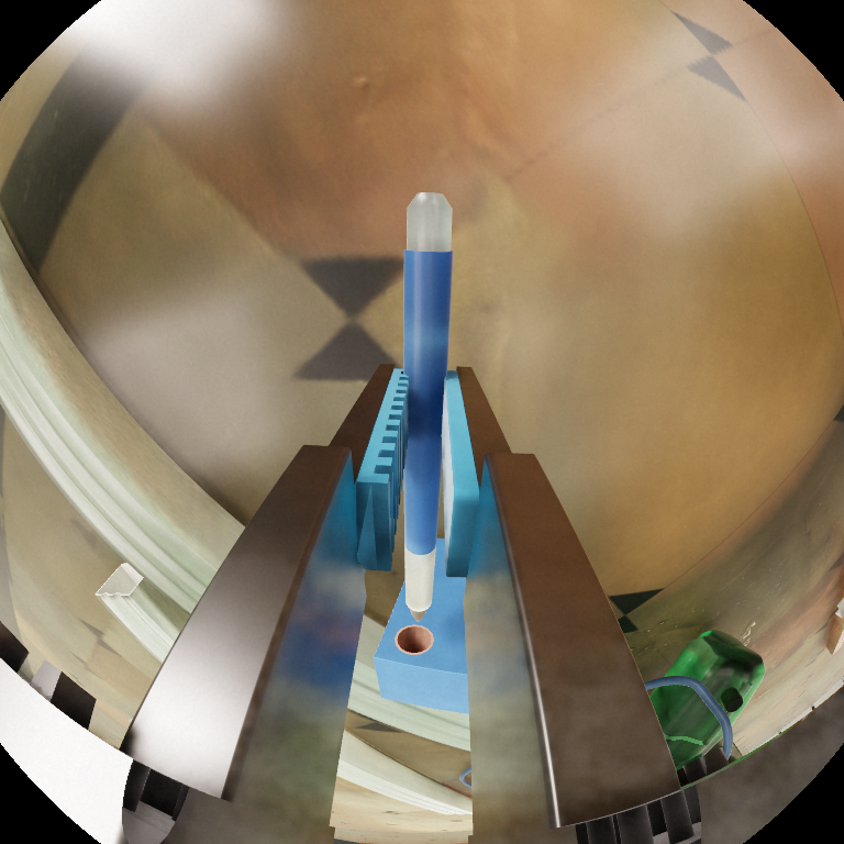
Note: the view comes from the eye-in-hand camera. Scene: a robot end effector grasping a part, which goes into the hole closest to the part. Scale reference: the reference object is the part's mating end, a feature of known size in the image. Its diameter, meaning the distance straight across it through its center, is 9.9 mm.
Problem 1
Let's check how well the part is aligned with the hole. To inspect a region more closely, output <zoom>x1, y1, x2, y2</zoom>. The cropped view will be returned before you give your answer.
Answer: <zoom>360, 570, 490, 700</zoom>
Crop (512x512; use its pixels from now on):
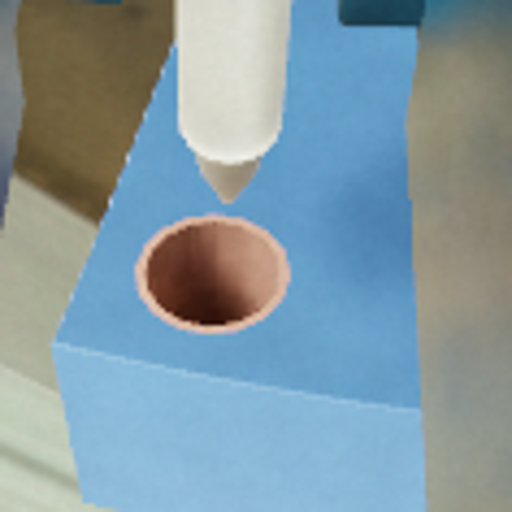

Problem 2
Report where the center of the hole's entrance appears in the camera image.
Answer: (212, 272)

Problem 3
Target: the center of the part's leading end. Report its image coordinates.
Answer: (227, 200)

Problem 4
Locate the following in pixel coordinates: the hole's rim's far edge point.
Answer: (211, 221)

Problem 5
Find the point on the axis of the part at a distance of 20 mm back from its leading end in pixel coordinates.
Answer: (230, 104)

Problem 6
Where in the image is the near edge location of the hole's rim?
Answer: (214, 326)

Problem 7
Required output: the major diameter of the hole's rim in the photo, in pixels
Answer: 137

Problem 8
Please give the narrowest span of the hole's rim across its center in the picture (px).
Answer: 104

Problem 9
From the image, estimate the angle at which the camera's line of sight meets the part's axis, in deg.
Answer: 29

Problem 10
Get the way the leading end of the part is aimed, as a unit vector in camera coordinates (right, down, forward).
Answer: [-0.02, 0.87, 0.50]

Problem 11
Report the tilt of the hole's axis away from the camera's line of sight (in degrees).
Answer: 35

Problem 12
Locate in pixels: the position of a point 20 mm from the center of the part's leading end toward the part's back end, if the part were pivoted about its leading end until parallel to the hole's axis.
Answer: (225, 78)

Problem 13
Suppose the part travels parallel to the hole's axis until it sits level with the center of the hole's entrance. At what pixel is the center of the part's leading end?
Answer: (229, 271)

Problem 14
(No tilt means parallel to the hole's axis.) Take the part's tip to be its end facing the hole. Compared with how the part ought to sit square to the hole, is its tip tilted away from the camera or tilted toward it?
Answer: Away from the camera

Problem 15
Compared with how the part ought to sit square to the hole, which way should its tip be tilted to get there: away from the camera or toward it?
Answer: Toward it

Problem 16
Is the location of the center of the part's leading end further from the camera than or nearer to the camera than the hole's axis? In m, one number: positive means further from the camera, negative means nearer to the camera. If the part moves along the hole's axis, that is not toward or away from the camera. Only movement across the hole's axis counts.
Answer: 0.000
